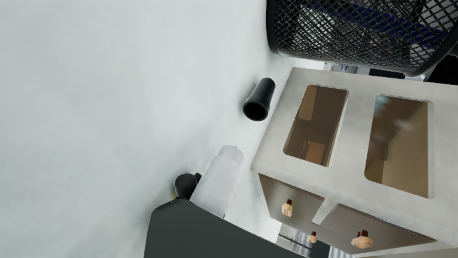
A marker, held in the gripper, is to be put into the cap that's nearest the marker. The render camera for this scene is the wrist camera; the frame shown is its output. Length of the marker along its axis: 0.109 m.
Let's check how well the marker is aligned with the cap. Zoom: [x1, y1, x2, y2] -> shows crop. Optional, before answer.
[160, 80, 330, 250]
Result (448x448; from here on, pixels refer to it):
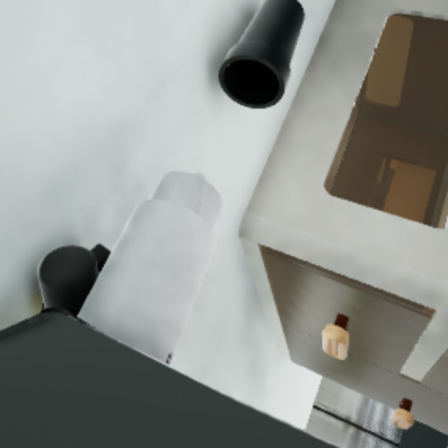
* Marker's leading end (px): (200, 174)
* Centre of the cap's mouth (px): (250, 83)
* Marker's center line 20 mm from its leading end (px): (159, 263)
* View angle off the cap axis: 42°
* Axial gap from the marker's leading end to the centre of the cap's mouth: 34.2 mm
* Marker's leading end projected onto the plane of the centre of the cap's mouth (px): (250, 67)
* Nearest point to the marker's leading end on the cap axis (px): (202, 189)

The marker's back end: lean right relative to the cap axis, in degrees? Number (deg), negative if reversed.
1

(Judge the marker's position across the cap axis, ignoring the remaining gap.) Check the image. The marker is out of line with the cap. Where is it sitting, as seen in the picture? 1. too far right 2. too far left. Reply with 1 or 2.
2

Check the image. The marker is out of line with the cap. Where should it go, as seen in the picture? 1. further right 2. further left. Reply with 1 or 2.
1

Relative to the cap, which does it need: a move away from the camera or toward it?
away

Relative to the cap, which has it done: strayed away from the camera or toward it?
toward
